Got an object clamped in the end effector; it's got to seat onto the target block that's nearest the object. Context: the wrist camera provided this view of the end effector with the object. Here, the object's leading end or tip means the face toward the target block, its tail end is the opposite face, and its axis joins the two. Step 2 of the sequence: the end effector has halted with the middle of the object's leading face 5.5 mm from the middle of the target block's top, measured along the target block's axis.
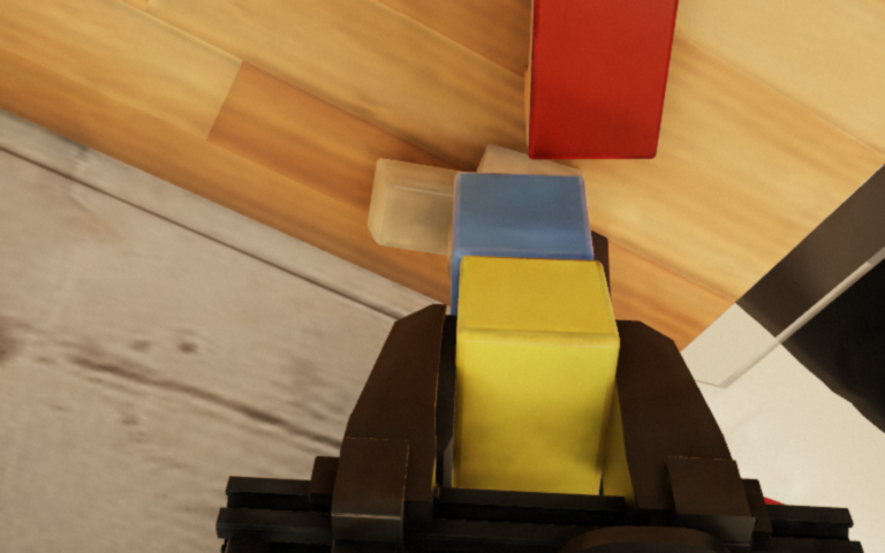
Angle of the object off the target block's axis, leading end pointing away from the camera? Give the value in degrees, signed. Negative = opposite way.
11
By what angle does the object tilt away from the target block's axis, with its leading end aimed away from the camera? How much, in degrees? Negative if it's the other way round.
11
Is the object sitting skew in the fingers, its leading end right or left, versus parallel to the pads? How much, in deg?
0 deg
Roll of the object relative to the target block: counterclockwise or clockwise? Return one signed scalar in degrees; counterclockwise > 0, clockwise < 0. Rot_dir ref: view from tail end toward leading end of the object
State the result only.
1
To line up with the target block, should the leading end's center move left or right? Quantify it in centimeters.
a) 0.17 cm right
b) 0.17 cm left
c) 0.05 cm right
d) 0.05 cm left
b
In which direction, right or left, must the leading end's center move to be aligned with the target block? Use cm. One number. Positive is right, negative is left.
-0.17
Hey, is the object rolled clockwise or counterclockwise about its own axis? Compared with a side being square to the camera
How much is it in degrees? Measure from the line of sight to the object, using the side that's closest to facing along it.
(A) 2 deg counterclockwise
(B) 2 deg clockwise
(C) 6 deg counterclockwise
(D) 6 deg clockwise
D
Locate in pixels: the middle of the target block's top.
(513,359)
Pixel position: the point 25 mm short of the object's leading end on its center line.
(526,456)
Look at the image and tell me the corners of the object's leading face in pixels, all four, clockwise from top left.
(460,251), (602,257), (574,485), (453,479)
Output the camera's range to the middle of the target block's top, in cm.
20.3 cm
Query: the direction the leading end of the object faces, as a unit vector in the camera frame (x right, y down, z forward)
[0.04, -0.51, 0.86]
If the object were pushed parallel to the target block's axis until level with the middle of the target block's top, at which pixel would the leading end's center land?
(521,358)
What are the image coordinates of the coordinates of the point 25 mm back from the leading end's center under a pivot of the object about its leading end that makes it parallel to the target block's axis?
(526,472)
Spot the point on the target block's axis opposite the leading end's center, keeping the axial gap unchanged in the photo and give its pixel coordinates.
(514,378)
